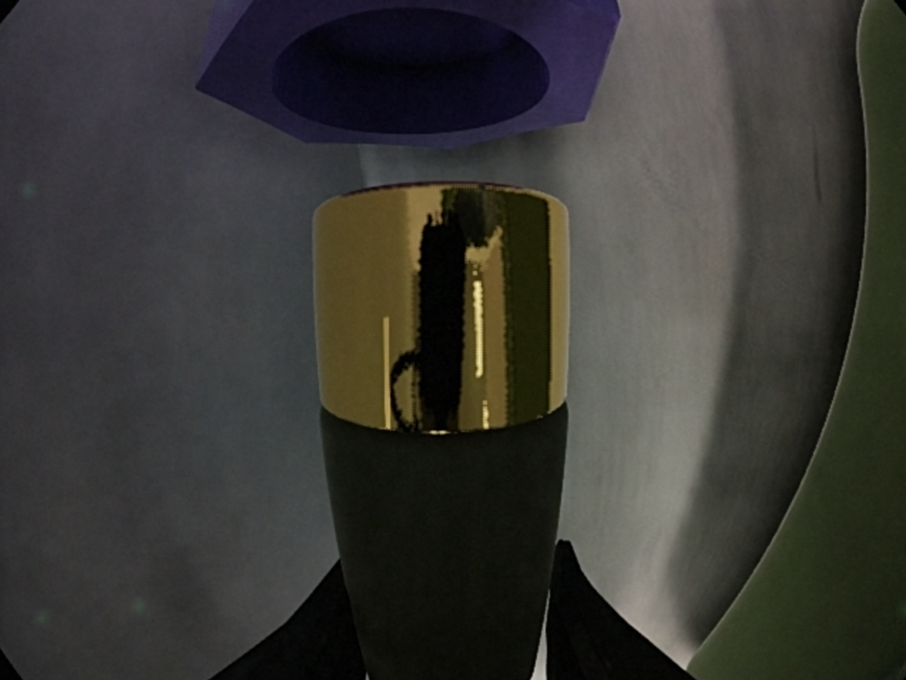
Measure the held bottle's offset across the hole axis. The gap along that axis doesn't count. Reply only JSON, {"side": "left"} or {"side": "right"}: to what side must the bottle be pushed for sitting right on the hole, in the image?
{"side": "left"}

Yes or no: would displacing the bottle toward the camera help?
Yes

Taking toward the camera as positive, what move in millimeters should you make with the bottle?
3 mm
